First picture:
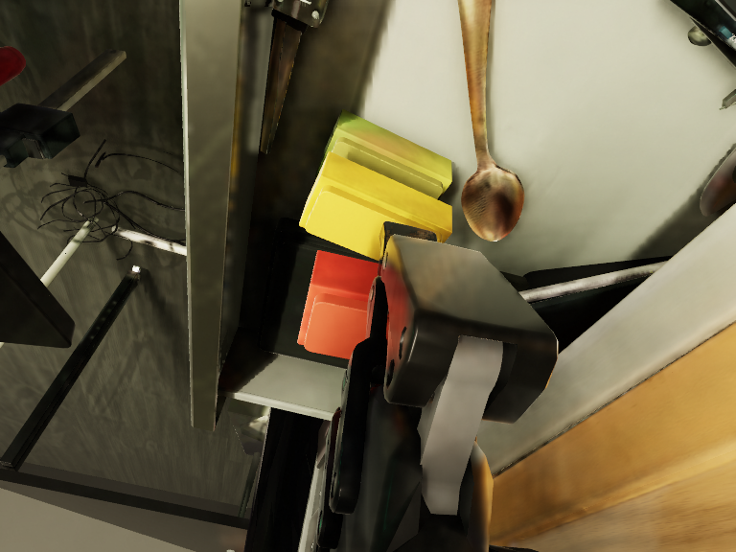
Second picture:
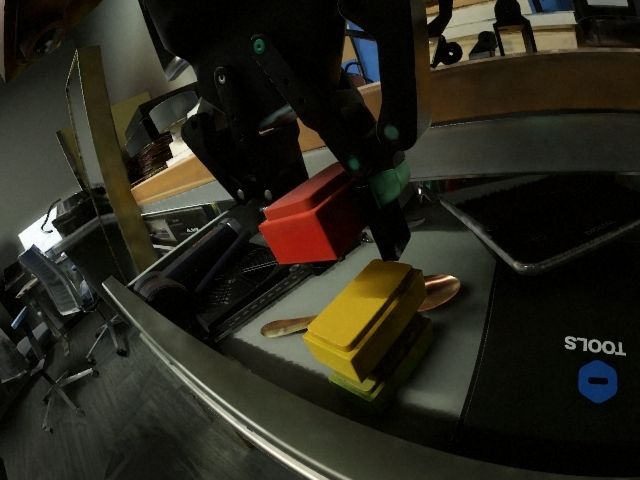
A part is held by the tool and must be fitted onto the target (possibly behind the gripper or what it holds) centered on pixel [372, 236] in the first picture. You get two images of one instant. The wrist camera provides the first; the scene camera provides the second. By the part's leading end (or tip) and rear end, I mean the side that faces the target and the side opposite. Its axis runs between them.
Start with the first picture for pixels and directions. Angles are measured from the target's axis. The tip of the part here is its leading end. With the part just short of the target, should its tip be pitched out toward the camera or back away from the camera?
Out toward the camera
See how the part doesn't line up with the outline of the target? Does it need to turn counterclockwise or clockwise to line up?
clockwise
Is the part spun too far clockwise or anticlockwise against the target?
anticlockwise
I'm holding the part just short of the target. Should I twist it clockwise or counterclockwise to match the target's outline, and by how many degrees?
Clockwise, 11 degrees.
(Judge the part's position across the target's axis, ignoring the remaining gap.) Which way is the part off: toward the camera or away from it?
Toward the camera, 1.5 mm.
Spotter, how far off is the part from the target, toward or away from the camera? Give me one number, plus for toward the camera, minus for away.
+1.5 mm
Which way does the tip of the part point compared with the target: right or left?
Left
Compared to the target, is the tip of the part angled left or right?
Left.
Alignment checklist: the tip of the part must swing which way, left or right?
right
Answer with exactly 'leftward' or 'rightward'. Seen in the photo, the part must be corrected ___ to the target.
leftward
